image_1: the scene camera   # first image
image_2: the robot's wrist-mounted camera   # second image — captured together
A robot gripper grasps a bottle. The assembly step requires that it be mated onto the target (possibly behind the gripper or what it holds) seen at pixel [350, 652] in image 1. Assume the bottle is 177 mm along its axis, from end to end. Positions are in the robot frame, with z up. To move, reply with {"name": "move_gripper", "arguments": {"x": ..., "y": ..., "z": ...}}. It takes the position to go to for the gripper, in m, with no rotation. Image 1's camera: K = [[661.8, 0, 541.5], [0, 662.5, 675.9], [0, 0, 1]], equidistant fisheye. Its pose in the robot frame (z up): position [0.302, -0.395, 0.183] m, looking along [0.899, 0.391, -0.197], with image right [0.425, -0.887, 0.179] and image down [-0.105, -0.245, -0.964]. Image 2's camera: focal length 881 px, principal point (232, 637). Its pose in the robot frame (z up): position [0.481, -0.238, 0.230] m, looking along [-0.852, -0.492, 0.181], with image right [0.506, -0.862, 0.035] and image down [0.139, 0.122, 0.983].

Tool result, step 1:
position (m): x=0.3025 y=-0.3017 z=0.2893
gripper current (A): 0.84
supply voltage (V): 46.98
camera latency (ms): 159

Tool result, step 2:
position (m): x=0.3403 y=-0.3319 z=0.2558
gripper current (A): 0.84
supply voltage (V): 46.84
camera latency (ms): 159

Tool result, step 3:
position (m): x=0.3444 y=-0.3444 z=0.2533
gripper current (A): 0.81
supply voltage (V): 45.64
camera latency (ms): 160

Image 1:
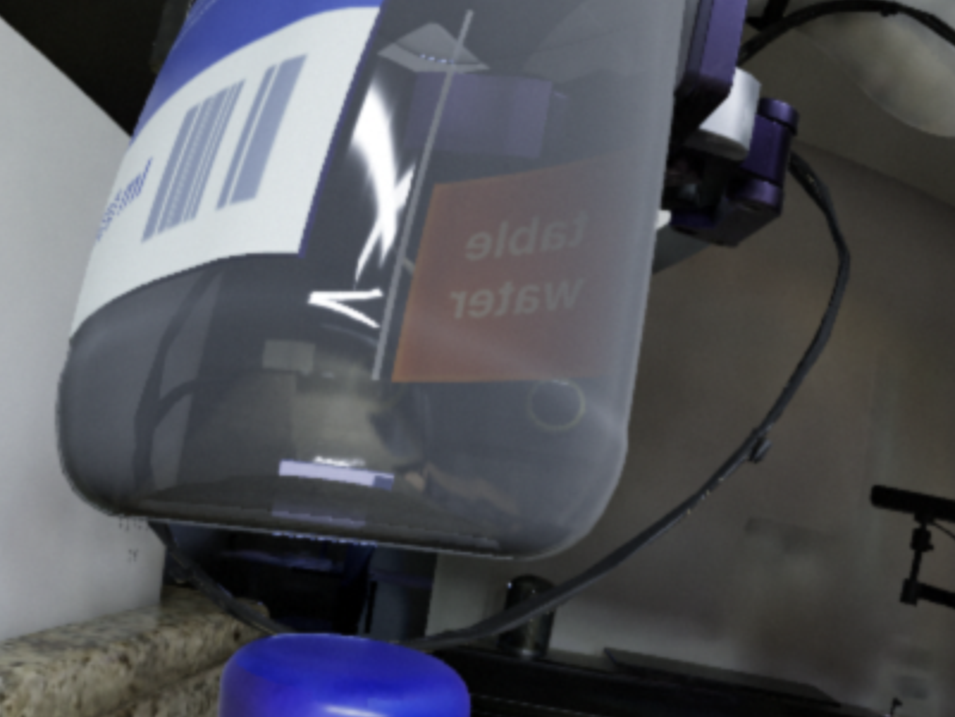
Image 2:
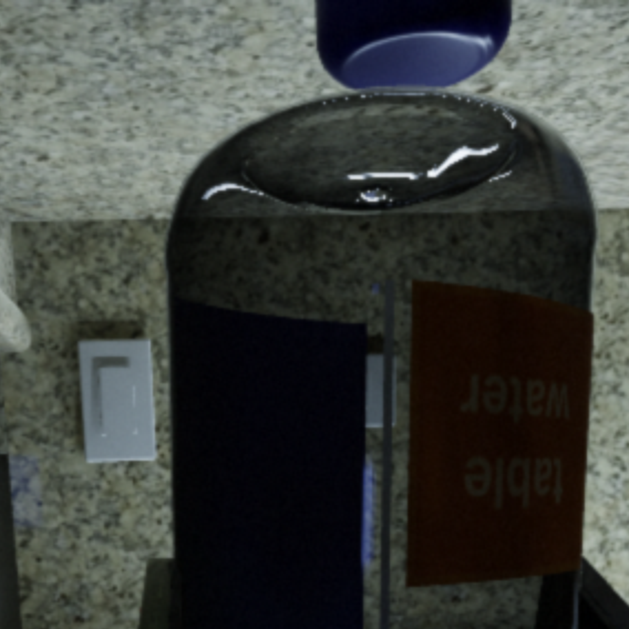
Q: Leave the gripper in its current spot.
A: {"name": "move_gripper", "arguments": {"x": 0.3444, "y": -0.3444, "z": 0.2533}}
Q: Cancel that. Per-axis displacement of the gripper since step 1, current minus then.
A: x=0.0419 y=-0.0427 z=-0.0360
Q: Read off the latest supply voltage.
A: 45.64 V
